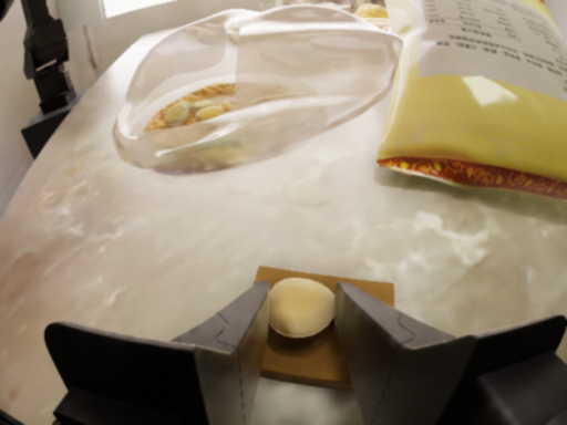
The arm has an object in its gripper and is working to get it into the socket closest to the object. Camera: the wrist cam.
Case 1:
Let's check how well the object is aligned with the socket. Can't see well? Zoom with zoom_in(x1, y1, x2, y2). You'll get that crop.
zoom_in(210, 250, 350, 390)
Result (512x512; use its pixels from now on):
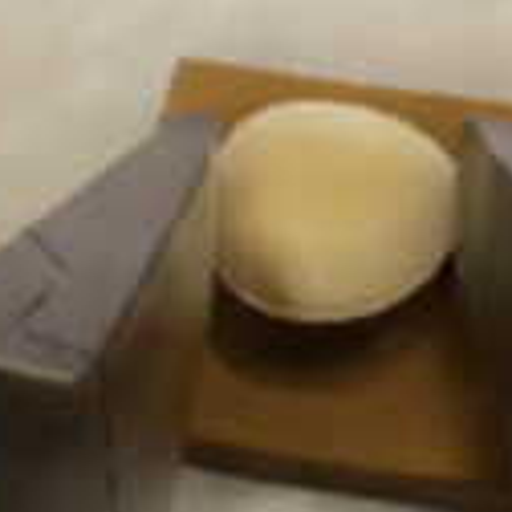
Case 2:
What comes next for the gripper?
Tilt the object's back end 2 degrees to the left and 10 degrees nearer to the camera, pivoting on its leading end. Shift the object 2.5 mm nearer to the camera. Then slide it straight in.
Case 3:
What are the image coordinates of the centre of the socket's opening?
[322, 264]
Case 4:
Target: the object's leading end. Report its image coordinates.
[328, 228]
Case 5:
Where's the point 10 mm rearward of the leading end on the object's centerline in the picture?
[335, 171]
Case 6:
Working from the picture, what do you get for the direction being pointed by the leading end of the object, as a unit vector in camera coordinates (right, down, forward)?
[-0.03, 0.83, 0.56]
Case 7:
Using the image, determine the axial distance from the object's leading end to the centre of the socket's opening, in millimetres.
3.9 mm
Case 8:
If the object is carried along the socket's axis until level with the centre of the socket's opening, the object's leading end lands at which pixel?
[328, 244]
